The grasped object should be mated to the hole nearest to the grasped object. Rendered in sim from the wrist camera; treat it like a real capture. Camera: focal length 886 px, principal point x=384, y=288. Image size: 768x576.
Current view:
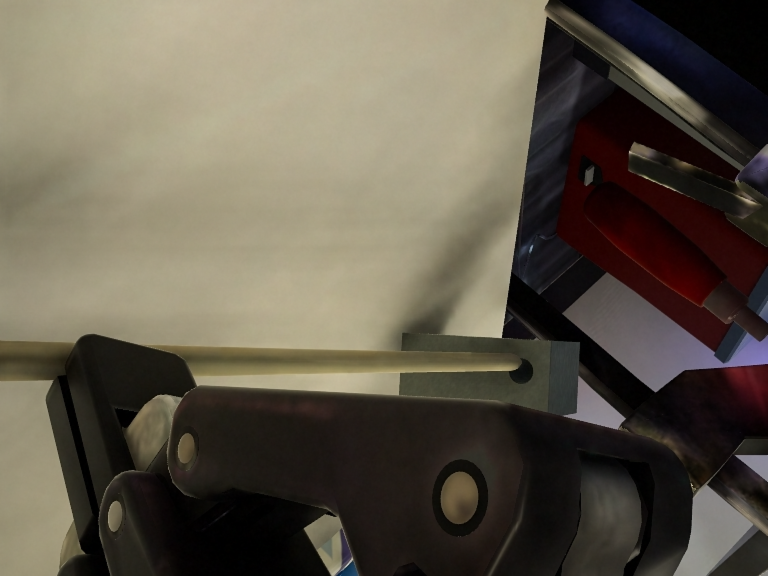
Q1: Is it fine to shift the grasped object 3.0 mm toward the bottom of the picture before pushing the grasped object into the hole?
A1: Not yet. Swing the grasped object's back end 7.7° nearer to the camera, pivoting on its leading end. Then make that move, and slide it straight in.
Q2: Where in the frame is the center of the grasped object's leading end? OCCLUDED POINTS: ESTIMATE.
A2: x=519, y=362
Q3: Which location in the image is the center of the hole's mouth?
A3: x=520, y=371
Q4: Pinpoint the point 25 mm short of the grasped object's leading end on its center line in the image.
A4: x=481, y=361
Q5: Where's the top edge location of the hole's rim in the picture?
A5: x=520, y=358
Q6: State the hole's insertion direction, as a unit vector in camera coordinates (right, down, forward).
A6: [0.48, 0.07, 0.88]
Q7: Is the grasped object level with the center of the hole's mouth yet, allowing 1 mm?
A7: yes
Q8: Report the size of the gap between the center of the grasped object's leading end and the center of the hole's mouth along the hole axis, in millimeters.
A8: 0.7
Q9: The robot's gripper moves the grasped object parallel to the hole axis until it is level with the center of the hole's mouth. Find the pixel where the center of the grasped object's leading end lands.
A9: x=520, y=362
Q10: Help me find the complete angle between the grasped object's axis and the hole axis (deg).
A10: 7.7
